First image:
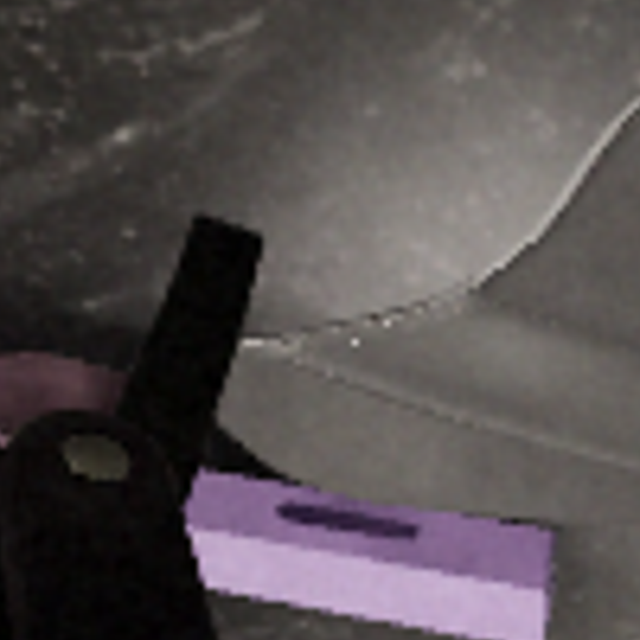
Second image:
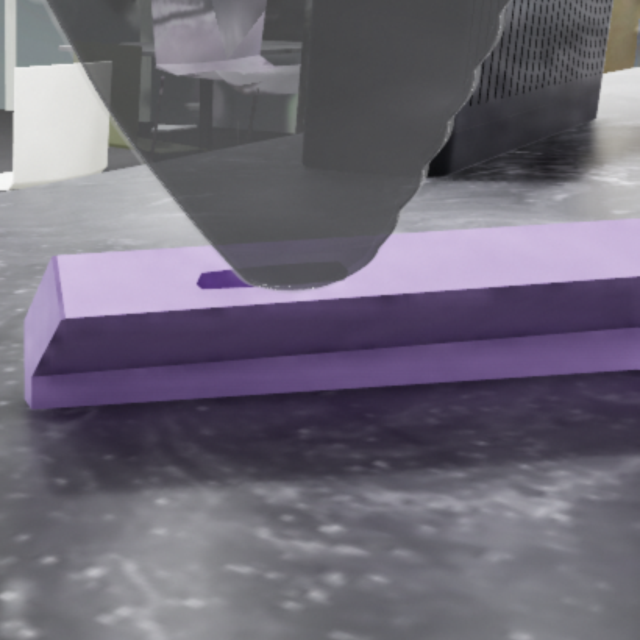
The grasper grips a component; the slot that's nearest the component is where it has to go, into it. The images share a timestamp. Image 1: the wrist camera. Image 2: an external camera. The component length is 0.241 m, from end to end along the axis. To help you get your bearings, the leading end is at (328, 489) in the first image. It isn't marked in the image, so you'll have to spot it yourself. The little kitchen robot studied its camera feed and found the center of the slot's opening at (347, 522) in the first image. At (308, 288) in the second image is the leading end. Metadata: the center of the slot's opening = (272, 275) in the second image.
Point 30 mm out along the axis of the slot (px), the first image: (330, 446)
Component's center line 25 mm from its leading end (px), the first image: (356, 469)
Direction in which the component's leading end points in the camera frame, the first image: [-0.22, 0.38, 0.90]
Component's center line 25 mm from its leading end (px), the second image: (305, 197)
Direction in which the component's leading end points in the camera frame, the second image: [0.20, 0.50, 0.84]
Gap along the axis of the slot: 3.2 mm
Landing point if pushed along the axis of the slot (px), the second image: (301, 295)
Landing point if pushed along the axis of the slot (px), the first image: (330, 496)
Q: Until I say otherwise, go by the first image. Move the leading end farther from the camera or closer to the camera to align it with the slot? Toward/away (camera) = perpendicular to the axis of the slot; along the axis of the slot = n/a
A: Closer
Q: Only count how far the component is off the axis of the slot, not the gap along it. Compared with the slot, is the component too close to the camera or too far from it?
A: Too far
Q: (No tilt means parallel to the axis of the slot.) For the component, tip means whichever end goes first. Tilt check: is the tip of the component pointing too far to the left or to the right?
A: left
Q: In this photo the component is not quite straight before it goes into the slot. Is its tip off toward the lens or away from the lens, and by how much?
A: Away from the lens, 19°
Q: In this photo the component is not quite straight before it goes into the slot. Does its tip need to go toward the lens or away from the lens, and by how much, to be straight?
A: Toward the lens, 19°
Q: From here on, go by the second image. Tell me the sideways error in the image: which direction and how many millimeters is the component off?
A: Right, 4.3 mm
